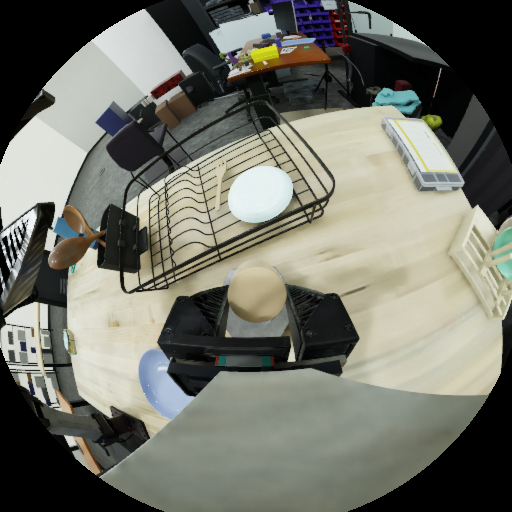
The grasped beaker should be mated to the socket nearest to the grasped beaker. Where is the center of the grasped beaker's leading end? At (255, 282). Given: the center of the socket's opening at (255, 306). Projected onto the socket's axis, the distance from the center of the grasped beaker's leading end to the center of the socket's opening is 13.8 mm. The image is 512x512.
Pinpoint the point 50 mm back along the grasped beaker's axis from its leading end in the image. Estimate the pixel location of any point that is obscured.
(257, 294)

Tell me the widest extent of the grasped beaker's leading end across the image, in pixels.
46 px

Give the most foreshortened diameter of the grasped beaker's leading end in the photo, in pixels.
44 px

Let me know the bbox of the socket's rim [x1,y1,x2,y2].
[232, 284, 277, 327]

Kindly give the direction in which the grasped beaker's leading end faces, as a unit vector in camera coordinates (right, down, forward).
[-0.03, -0.11, 0.99]

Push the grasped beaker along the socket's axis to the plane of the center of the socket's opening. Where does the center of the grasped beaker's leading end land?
(255, 281)

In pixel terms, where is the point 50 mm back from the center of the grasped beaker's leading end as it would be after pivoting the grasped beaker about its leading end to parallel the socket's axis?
(256, 287)

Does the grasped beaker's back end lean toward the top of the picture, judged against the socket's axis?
no

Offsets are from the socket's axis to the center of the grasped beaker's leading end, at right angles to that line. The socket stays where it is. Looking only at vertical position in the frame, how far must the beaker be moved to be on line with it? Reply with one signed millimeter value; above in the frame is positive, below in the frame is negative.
-35.2 mm

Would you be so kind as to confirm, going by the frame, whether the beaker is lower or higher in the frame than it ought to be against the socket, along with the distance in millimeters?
Higher, 35.2 mm
